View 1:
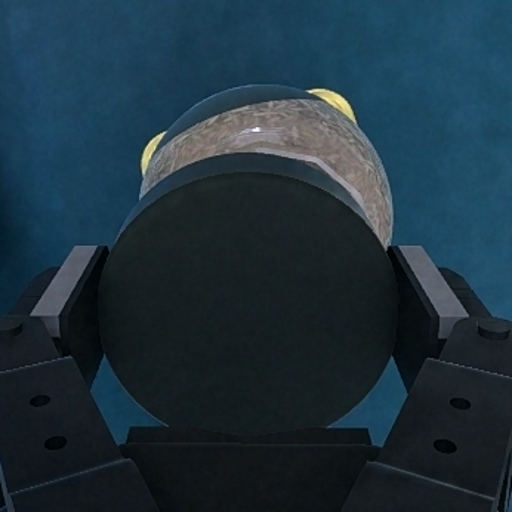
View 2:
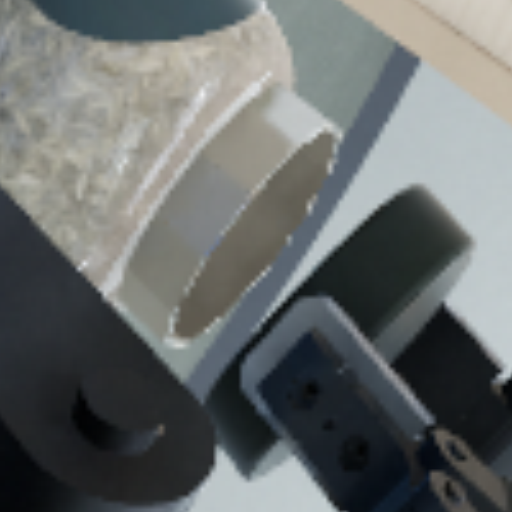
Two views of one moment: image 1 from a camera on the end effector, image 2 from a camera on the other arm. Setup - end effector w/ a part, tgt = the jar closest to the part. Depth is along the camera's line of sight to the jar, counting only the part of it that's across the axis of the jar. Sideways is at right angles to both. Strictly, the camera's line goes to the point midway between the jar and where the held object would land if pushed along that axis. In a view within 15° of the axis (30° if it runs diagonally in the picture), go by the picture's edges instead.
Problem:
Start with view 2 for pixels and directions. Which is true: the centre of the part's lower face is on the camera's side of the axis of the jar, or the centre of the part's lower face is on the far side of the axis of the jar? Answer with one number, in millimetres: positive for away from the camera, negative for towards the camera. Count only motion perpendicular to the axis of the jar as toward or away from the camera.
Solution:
-6

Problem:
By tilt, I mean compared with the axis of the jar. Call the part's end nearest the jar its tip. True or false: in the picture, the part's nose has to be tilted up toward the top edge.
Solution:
False

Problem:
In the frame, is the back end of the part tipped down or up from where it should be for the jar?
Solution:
down
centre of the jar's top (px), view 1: (269, 254)
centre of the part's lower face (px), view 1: (246, 281)
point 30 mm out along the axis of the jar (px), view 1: (274, 290)
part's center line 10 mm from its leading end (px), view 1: (247, 300)
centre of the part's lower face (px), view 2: (312, 302)
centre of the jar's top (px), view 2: (257, 238)
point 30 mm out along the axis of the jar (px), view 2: (351, 321)
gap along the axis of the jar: 21 mm
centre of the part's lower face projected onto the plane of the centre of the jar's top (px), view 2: (246, 243)
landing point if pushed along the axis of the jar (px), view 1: (246, 257)
